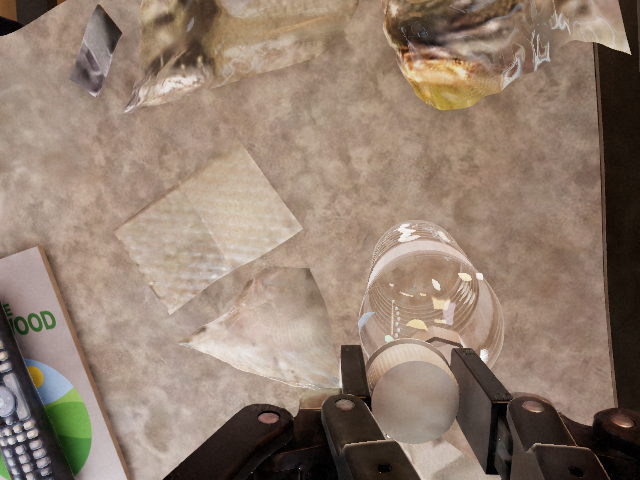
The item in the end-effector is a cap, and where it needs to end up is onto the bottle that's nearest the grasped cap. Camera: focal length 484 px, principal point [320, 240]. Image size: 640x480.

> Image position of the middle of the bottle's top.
[439, 369]
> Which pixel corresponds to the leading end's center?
[406, 381]
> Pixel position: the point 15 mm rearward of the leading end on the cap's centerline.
[414, 402]
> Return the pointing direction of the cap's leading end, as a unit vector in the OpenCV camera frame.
[0.00, -0.12, 0.99]
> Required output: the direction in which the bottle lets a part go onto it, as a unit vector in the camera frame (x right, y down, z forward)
[0.15, -0.16, 0.98]
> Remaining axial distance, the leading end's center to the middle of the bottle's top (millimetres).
13.6 mm
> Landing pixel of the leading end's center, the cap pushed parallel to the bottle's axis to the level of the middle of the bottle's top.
[405, 365]
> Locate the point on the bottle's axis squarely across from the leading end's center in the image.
[442, 386]
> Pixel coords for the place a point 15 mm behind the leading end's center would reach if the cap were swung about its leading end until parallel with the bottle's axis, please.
[407, 403]
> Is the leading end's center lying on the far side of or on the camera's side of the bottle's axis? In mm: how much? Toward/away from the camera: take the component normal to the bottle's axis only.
camera's side, 2.5 mm
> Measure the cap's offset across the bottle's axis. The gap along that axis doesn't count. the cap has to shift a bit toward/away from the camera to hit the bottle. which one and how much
away, 2.5 mm
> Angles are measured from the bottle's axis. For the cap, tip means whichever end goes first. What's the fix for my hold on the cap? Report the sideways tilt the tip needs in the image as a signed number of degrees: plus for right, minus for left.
9°
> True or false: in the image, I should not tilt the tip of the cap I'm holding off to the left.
True
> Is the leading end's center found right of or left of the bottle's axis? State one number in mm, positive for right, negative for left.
-11.6
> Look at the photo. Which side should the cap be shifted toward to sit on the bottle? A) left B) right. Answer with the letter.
B
